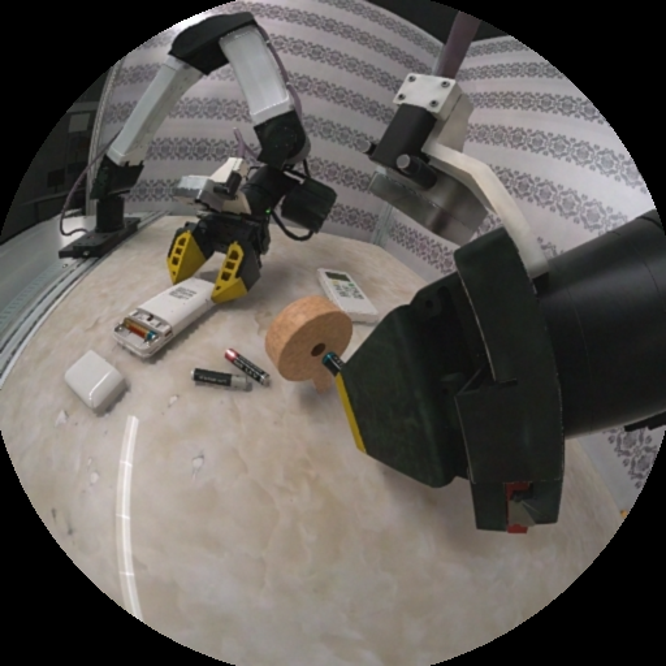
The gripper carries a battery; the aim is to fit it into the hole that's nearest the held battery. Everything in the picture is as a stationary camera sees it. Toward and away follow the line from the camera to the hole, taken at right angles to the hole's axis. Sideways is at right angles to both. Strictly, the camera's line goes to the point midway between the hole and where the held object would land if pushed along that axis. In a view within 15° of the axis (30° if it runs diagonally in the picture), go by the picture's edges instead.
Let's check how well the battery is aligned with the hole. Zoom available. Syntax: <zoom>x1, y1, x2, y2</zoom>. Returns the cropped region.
<zoom>260, 290, 400, 430</zoom>
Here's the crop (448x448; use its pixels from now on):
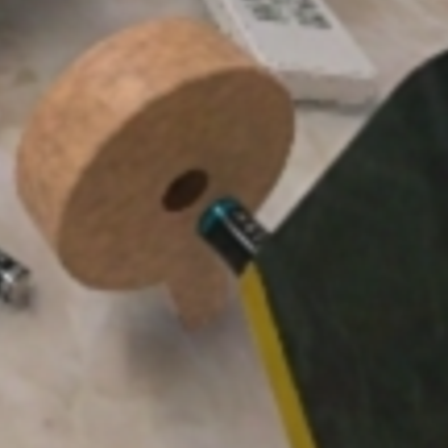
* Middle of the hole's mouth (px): (185, 190)
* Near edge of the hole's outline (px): (175, 178)
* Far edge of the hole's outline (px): (196, 201)

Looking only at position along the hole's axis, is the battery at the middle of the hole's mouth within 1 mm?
No
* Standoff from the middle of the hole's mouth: 0.0070 m
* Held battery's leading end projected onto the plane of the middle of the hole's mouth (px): (195, 191)

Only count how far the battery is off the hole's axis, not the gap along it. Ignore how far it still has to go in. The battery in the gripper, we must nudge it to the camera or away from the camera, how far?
To the camera, 2.5 mm.

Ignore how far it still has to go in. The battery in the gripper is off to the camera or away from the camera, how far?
Away from the camera, 2.5 mm.

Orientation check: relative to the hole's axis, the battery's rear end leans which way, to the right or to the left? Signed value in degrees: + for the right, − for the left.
0
